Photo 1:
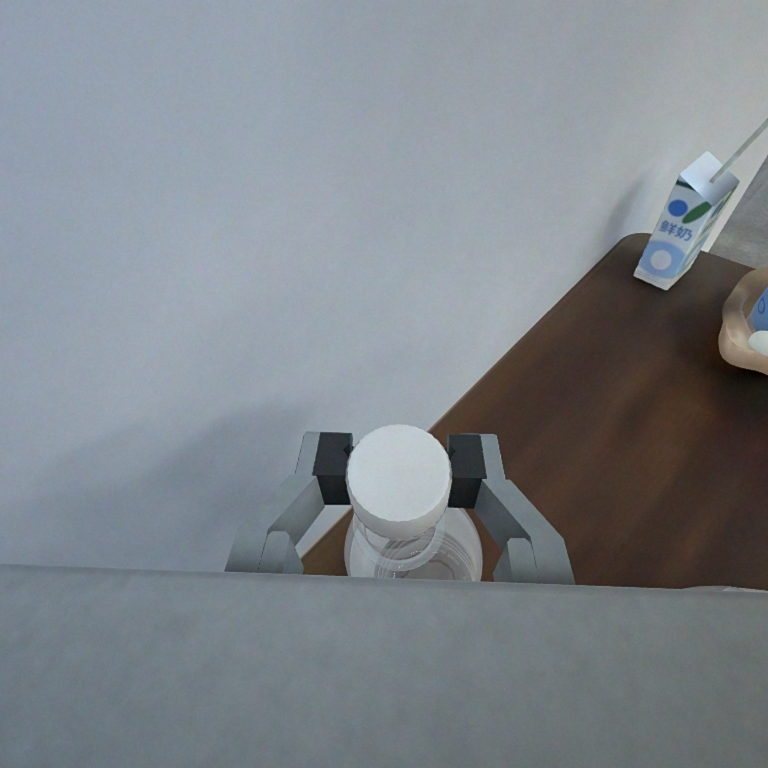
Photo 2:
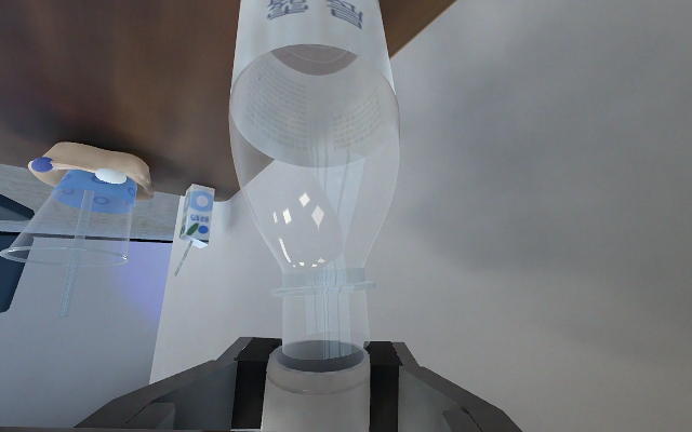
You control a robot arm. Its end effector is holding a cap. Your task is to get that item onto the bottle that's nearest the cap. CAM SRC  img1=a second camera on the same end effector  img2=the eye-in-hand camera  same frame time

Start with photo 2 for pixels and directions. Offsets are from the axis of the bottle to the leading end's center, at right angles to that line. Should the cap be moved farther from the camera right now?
No

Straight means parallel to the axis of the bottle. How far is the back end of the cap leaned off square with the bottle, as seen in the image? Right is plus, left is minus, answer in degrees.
-6°

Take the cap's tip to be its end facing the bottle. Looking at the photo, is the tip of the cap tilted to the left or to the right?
To the right.

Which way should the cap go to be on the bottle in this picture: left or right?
right
